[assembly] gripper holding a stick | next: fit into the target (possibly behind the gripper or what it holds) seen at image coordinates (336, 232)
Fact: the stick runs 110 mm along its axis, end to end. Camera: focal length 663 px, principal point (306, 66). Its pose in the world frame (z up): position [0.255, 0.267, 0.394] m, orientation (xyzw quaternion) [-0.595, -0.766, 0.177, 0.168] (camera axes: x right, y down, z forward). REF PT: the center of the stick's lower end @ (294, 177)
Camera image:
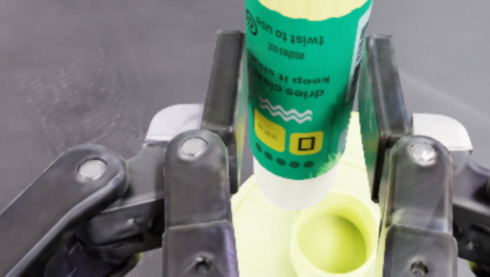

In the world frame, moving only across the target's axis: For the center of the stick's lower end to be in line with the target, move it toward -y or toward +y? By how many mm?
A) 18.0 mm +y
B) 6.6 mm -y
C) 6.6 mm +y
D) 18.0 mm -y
A

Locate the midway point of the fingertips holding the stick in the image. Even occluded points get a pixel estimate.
(304, 62)

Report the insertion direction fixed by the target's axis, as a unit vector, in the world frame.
[0.00, 0.00, -1.00]

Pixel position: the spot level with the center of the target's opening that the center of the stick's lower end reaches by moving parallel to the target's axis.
(293, 187)

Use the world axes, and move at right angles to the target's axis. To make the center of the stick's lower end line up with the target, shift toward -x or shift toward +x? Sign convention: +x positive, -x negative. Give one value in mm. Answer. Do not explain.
11.4

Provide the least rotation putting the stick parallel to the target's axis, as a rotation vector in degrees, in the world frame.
[-2, 10, 0]

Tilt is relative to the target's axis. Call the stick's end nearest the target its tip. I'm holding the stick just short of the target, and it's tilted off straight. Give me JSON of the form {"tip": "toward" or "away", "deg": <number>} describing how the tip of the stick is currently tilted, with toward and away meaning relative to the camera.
{"tip": "toward", "deg": 10}

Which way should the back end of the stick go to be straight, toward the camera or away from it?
Toward the camera, by 10°.

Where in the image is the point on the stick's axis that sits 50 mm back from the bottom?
(301, 87)

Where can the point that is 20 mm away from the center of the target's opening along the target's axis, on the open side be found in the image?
(342, 215)

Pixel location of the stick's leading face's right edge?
(331, 184)

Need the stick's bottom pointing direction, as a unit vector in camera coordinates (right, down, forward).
[-0.05, 0.62, 0.78]

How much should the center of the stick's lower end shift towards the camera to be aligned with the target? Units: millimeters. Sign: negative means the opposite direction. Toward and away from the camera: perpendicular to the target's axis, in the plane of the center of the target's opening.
12.1
